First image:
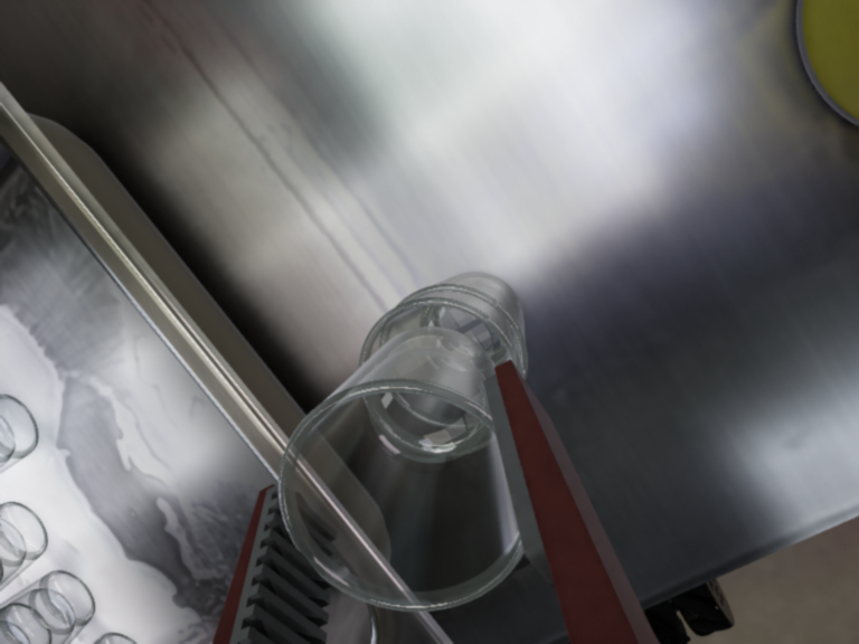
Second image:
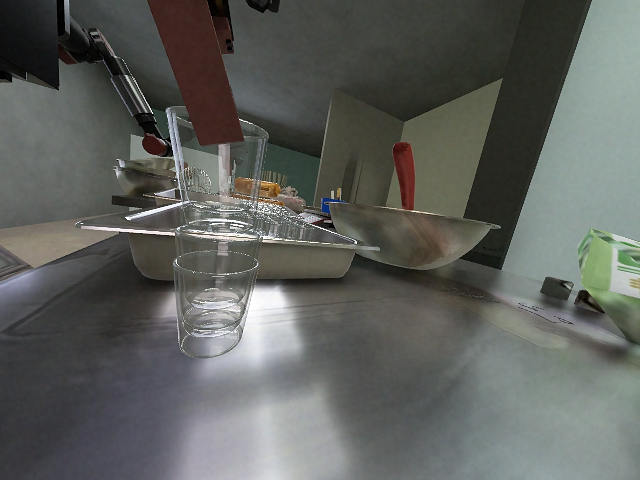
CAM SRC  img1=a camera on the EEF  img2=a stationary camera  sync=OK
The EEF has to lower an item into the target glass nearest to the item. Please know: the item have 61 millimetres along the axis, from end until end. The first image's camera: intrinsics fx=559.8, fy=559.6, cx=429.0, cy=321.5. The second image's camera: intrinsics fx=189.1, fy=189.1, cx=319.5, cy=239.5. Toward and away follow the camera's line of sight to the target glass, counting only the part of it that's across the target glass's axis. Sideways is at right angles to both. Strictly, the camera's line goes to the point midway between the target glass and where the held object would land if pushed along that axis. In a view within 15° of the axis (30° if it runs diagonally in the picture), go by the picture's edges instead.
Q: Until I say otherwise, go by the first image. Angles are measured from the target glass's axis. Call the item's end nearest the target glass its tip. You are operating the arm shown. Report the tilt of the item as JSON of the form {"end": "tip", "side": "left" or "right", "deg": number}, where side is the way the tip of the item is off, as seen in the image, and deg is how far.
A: {"end": "tip", "side": "left", "deg": 6.8}
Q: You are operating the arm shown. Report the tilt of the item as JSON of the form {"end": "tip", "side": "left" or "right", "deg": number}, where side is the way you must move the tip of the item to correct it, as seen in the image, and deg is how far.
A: {"end": "tip", "side": "right", "deg": 6.8}
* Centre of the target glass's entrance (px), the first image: (437,381)
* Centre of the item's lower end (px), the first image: (433,388)
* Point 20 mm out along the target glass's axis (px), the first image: (421,407)
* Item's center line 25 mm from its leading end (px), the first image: (424,426)
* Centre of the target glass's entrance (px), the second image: (223,232)
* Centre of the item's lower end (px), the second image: (222,225)
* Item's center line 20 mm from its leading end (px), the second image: (222,195)
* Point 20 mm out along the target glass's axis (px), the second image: (226,202)
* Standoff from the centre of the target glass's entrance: 4.3 mm
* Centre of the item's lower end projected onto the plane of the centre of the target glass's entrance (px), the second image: (222,231)
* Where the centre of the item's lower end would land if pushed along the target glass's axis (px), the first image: (436,383)
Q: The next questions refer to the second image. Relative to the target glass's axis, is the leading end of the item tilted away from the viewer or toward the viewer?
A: Away
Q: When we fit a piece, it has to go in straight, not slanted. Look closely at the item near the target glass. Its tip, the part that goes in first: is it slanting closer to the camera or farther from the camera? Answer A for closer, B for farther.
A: B
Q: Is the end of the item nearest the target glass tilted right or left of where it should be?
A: right
